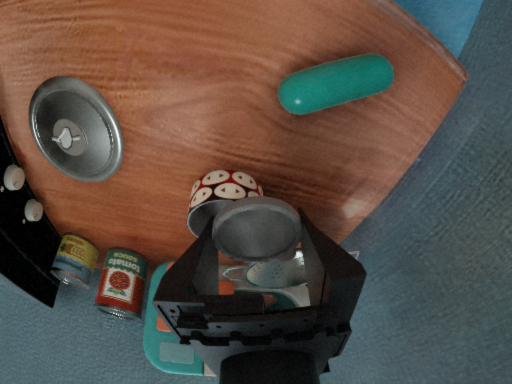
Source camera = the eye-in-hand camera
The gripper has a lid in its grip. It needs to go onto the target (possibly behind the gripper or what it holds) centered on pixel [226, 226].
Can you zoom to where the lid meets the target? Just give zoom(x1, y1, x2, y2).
zoom(170, 110, 390, 330)
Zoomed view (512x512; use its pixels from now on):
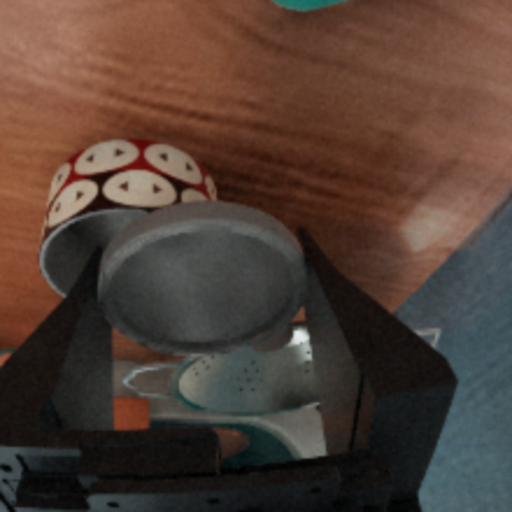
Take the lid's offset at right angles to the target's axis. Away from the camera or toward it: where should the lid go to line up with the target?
Away from it
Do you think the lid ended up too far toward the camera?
Yes
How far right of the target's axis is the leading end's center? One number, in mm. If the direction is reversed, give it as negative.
23.6
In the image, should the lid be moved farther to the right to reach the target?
No
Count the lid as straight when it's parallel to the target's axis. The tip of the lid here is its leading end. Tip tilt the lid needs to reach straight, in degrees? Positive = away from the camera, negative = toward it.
-7°
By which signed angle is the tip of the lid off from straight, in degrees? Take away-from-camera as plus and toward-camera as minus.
+7°
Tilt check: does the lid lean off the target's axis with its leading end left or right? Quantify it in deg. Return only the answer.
right, 1 degree
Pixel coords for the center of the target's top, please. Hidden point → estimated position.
(130, 270)
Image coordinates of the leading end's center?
(202, 278)
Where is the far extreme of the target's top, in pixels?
(136, 316)
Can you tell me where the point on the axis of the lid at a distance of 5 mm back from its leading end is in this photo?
(203, 289)
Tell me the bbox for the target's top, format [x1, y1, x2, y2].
[37, 207, 223, 316]
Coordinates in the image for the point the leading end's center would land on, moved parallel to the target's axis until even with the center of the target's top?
(201, 263)
